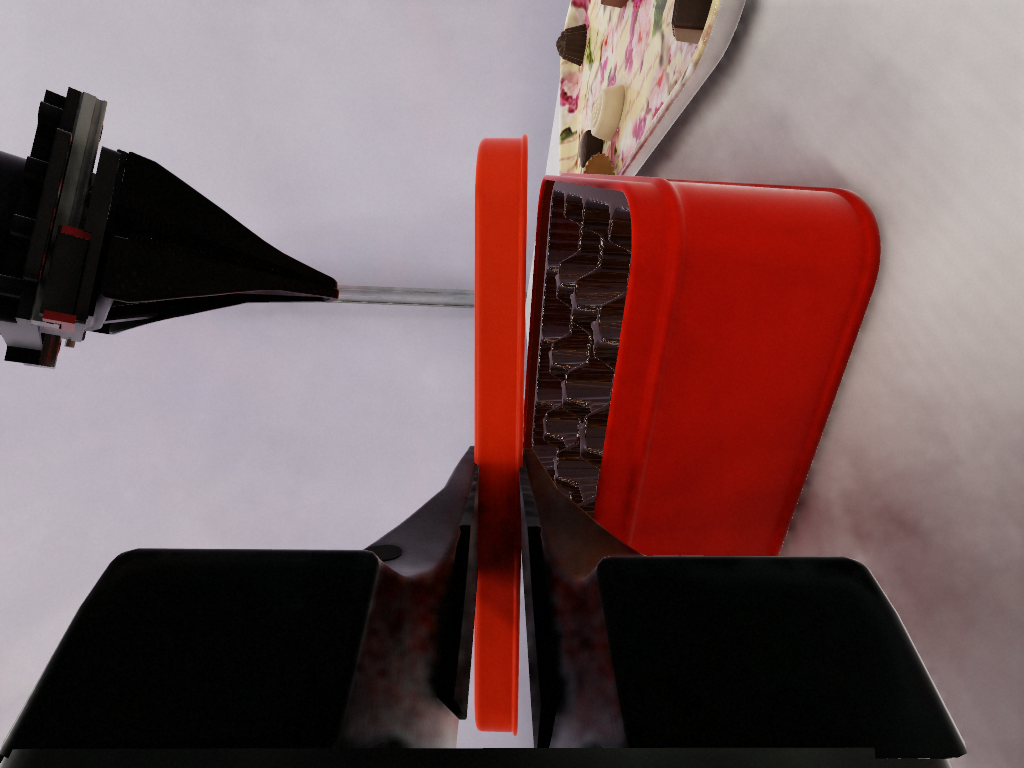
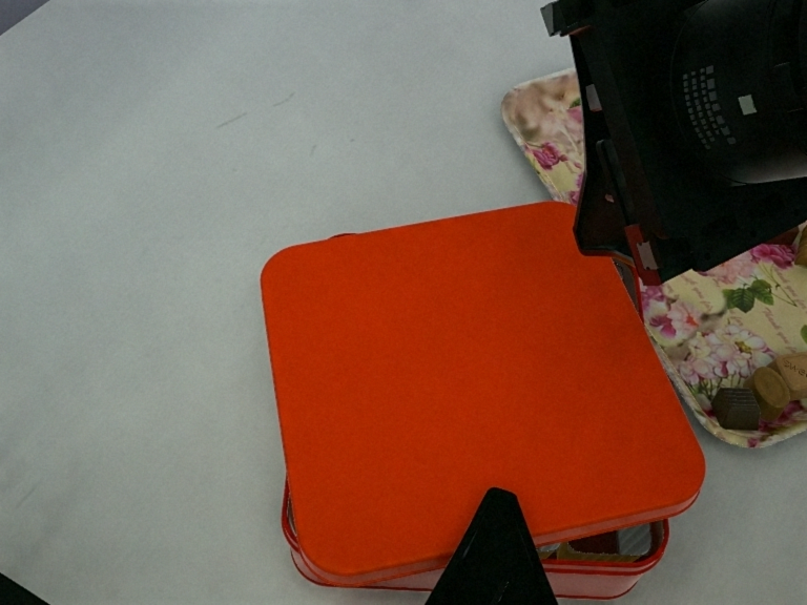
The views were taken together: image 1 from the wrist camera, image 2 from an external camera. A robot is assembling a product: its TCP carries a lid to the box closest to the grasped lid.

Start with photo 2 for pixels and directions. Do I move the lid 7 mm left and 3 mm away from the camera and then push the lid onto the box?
No. That move goes the wrong way. Tilt the lid's rear end 3 deg right and 5 deg towards the camera, pivoting on its leading end. Turn it 15 deg clockwise, as seen from its rear end. Shift the lid 7 mm right and 3 mm away from the camera. Then slide it straight on.
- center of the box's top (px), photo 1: (549, 391)
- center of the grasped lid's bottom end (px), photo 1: (522, 406)
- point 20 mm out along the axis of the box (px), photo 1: (506, 390)
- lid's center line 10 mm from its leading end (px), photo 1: (500, 406)
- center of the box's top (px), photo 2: (475, 381)
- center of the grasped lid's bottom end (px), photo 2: (463, 373)
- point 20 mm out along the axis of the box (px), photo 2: (479, 363)
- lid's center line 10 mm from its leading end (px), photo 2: (464, 362)
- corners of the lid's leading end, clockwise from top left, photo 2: (255, 264), (579, 207), (720, 507), (305, 600)
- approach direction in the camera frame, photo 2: [-0.02, 0.53, 0.85]
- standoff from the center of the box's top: 12 mm
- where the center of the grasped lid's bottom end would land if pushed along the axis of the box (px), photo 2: (461, 384)
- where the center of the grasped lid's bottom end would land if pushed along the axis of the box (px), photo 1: (548, 407)

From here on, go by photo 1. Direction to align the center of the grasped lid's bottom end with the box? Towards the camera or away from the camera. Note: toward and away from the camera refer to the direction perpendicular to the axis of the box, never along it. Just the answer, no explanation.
towards
